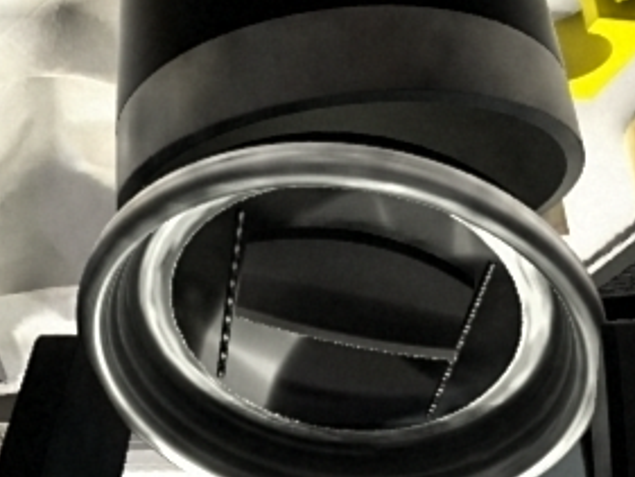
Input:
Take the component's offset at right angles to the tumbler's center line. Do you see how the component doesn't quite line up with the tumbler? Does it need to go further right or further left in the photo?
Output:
It needs to go further right.

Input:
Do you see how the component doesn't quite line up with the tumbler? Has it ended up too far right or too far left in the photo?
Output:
It's ended up too far left.

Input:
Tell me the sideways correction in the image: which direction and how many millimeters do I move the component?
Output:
Right, 3.0 mm

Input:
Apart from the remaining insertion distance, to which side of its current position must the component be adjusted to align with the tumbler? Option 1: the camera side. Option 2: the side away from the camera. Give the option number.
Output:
2

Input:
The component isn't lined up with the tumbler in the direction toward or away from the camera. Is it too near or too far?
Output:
Too near

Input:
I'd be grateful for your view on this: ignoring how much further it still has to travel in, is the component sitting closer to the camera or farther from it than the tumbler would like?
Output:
closer

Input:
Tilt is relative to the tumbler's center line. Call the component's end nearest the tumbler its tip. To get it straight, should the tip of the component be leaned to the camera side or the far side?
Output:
Lean it 31° to the camera side.

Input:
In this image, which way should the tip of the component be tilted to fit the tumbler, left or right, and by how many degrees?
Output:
Left, 10 degrees

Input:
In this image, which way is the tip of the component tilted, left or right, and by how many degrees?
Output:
Right, 10 degrees

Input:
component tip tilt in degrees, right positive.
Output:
10
